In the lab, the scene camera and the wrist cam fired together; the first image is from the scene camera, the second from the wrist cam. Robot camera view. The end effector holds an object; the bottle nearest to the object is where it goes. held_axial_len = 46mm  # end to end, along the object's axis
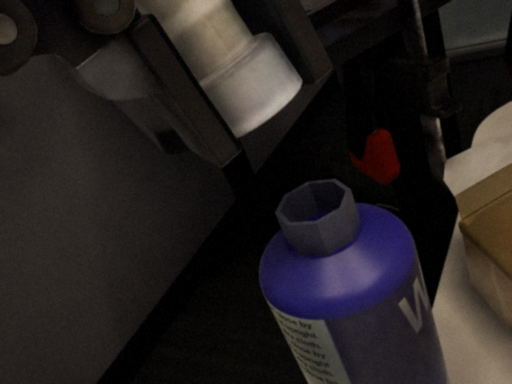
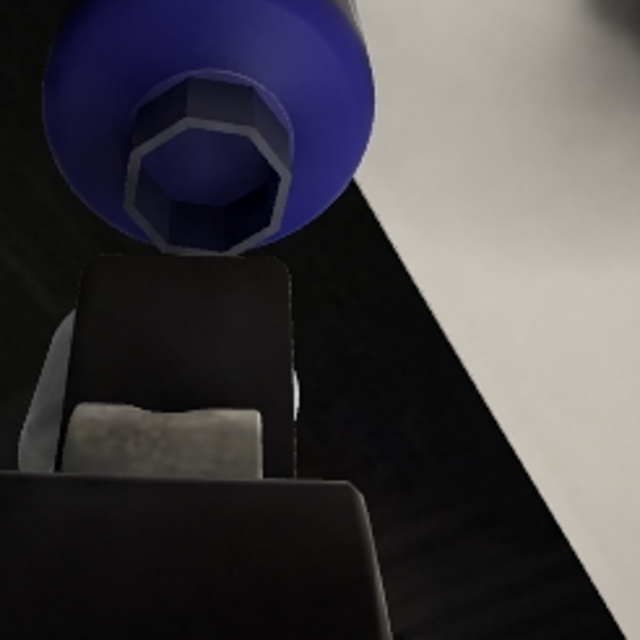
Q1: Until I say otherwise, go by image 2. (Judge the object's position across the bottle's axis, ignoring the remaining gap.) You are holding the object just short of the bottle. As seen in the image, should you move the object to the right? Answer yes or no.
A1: Yes

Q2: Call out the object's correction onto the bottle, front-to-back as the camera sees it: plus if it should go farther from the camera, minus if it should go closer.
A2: -4.6 mm

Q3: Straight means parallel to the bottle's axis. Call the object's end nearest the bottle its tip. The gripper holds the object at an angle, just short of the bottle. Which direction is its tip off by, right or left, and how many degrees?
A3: Right, 10 degrees

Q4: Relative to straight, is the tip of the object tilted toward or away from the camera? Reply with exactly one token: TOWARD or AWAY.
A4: TOWARD
